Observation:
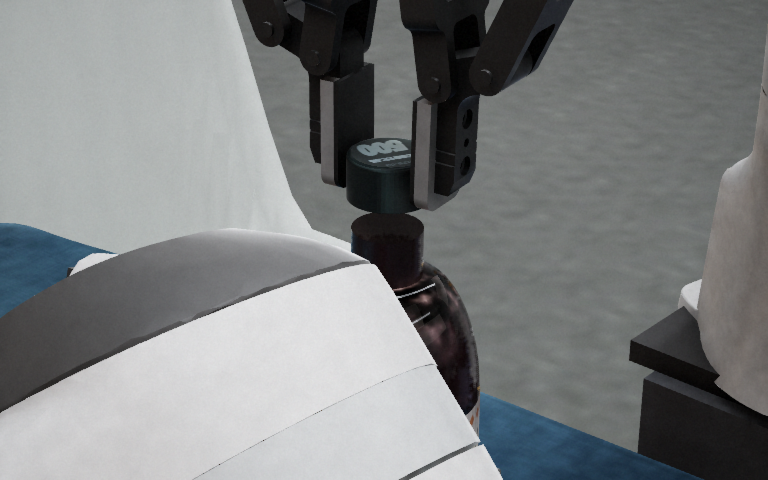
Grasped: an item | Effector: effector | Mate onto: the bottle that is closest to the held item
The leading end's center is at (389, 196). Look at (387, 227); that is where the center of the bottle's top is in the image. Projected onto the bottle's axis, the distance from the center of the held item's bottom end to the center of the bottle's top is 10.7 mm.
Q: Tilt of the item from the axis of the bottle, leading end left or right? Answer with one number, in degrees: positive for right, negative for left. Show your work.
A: Leading end at (389, 196)
10 mm back along its center line: (389, 168)
If it were straight, that would be at (389, 168)
The difference has a component of 0.1 px right
At about 3.09 px/mm, that's 0.1 / 3.09 = 0.0 mm
Its tail end leans asin(0.0 / 10) = 0° that way
Answer: 0
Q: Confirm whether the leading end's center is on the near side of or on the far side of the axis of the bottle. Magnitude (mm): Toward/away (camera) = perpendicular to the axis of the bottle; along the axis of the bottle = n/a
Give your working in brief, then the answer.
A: Leading end at (389, 196), bottle at (387, 227)
Gap along the axis ≈ 10.7 mm
Pushed straight on, it lands at (388, 226)
Its miss has a component of 0.7 px to the far side
Scale that way ≈ 1.33 px/mm
Offset = 0.7 / 1.33 = 0.5 mm
Answer: 0.5 mm to the far side
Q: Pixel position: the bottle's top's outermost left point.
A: (350, 226)
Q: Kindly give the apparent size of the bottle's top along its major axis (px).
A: 73
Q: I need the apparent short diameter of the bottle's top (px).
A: 32
